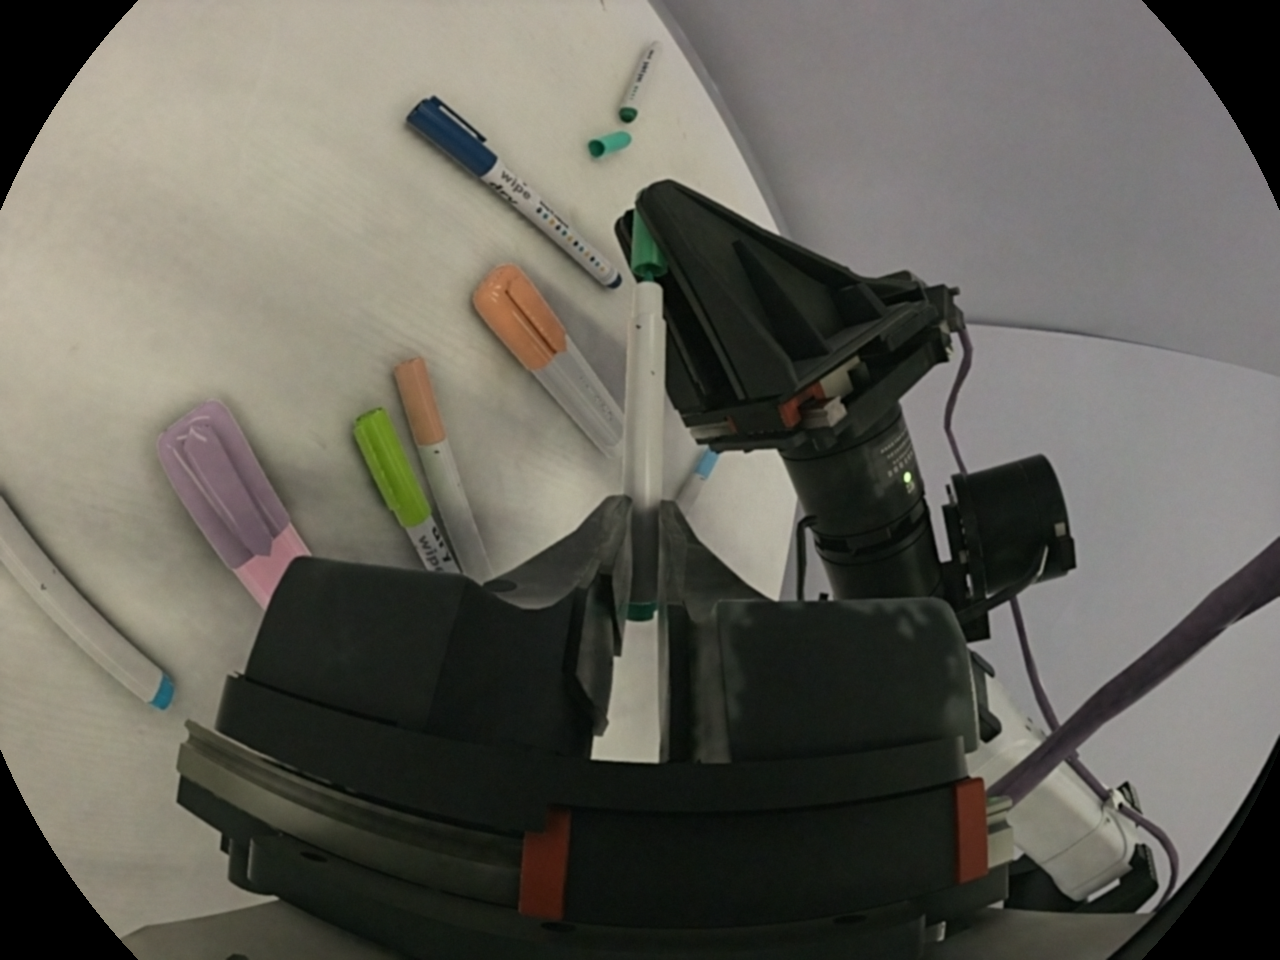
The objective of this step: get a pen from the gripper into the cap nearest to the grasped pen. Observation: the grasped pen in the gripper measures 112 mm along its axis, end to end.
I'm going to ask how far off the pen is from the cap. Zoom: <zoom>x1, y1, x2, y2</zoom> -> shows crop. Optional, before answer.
<zoom>550, 240, 700, 390</zoom>
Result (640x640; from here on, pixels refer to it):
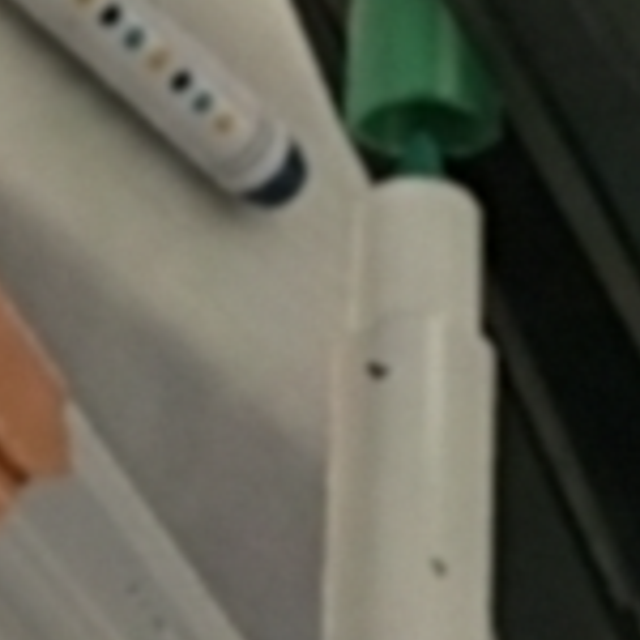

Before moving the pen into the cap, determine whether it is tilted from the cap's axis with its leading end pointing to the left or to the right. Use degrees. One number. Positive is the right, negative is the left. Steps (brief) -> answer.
Leading end at [420, 134]
30 mm back along its center line: [410, 489]
If it were straight, that would be at [404, 497]
The difference has a component of 5.3 px to the right
At about 13.48 px/mm, that's 5.3 / 13.48 = 0.4 mm
Its back end leans asin(0.4 / 30) = 1° that way, so its leading end points to the left
Final answer: -1

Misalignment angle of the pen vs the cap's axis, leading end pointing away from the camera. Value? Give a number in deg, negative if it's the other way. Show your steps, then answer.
If it were straight, the pen would be seen about 65° from end-on
It's seen about 61° from end-on
Its back end leans 65 - 61 = 4° nearer to the camera, so its leading end points further from the camera
Final answer: 4
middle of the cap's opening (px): [422, 127]
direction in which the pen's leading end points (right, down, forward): [0.03, -1.00, 0.06]
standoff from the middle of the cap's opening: 0.7 mm
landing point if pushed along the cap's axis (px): [420, 127]
